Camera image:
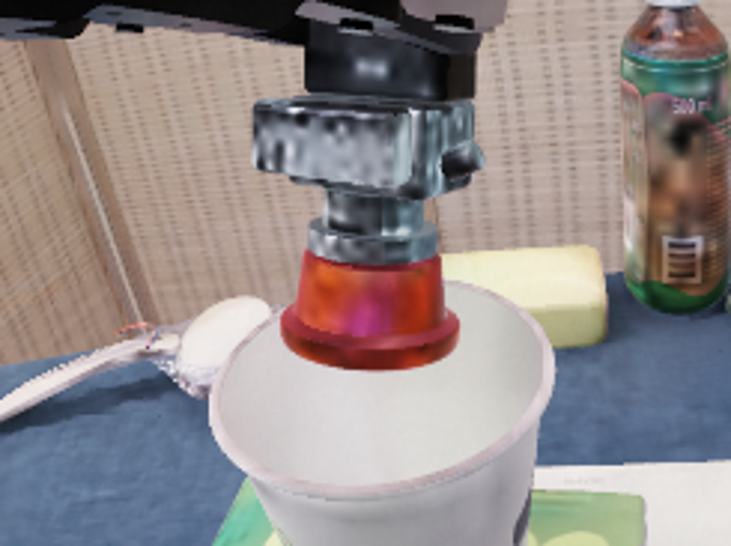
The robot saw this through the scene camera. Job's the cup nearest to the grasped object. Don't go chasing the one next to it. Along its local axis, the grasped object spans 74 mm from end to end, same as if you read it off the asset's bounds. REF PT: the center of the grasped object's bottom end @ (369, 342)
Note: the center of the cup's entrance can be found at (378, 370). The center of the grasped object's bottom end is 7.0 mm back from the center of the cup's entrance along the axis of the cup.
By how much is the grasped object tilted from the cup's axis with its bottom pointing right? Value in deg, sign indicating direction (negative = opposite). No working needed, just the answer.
-13.1

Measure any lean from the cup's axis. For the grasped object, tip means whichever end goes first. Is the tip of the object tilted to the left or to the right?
The tip is tilted to the left.

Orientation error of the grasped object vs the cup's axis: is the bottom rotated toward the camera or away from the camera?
toward

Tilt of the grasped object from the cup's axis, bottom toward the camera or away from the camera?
toward

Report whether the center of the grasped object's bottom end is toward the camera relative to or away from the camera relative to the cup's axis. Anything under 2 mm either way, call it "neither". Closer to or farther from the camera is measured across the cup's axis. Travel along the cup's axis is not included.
neither

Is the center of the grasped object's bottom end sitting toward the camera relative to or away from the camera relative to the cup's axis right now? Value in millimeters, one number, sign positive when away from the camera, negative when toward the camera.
1

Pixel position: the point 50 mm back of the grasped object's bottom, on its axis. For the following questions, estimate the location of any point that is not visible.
(376, 98)

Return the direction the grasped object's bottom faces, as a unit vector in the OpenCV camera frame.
[-0.02, 0.89, 0.45]

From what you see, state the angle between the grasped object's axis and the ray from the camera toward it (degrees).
70.0°

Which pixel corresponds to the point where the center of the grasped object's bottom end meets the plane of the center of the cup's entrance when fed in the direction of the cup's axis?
(375, 368)

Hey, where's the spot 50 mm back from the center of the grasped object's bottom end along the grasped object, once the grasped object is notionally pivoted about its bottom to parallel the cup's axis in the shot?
(320, 117)
